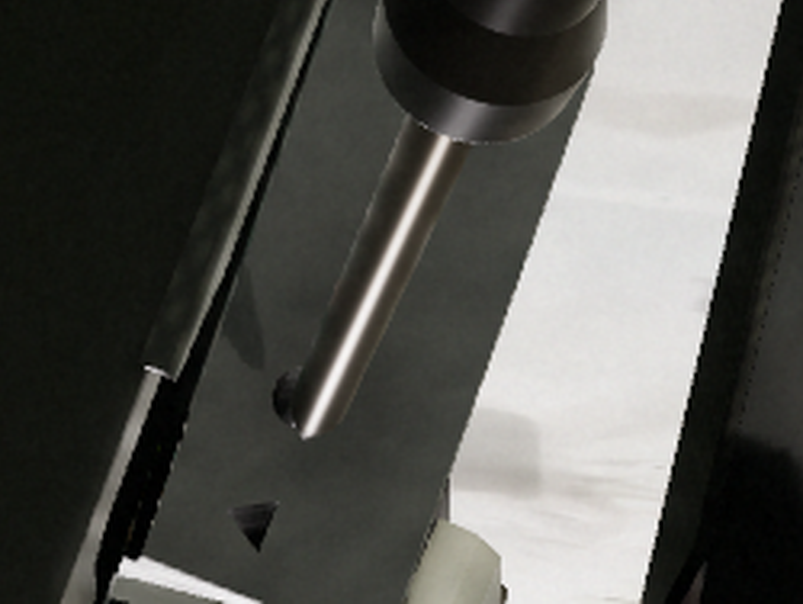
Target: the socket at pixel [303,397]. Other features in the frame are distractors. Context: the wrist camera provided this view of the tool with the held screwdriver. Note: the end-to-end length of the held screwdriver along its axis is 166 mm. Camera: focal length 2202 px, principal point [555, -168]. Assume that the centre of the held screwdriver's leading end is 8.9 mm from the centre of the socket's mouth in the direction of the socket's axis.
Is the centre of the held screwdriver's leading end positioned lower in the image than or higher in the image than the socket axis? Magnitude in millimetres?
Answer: lower, 5 mm
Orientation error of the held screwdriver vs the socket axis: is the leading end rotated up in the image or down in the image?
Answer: down
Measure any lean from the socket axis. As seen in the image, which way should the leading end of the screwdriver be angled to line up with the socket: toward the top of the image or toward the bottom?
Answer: top
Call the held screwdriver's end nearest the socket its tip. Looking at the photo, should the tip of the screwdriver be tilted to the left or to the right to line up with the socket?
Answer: To the right.
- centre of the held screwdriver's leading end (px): [307, 428]
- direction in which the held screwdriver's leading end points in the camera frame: [-0.24, 0.56, 0.79]
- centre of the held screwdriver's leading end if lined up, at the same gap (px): [311, 380]
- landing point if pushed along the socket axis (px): [298, 445]
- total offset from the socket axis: 5 mm
